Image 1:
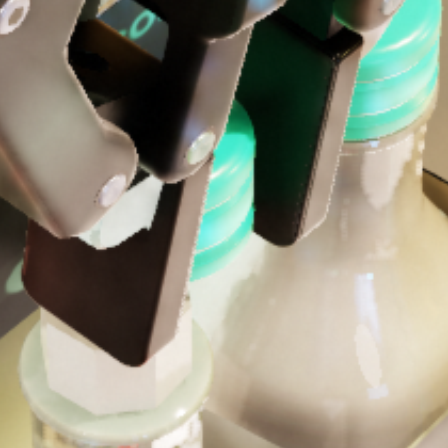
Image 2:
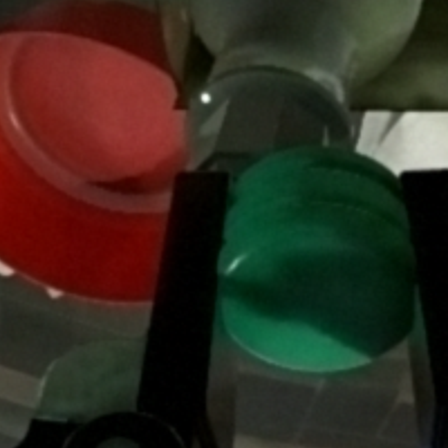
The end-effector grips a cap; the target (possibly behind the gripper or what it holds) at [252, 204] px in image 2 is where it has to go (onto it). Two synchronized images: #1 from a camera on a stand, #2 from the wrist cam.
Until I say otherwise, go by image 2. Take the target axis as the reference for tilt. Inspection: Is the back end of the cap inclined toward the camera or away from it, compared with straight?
The back end is inclined 4° toward the camera.
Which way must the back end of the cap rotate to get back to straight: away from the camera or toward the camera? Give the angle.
Away from the camera, 4°
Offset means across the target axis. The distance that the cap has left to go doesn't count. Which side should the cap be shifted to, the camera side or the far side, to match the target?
The far side, 3.1 mm.
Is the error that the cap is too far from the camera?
No
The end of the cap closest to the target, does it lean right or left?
It leans left.
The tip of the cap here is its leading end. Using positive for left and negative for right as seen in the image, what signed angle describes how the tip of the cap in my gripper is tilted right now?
4°
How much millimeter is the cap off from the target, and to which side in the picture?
9.3 mm to the right
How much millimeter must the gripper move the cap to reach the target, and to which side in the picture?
9.3 mm to the left
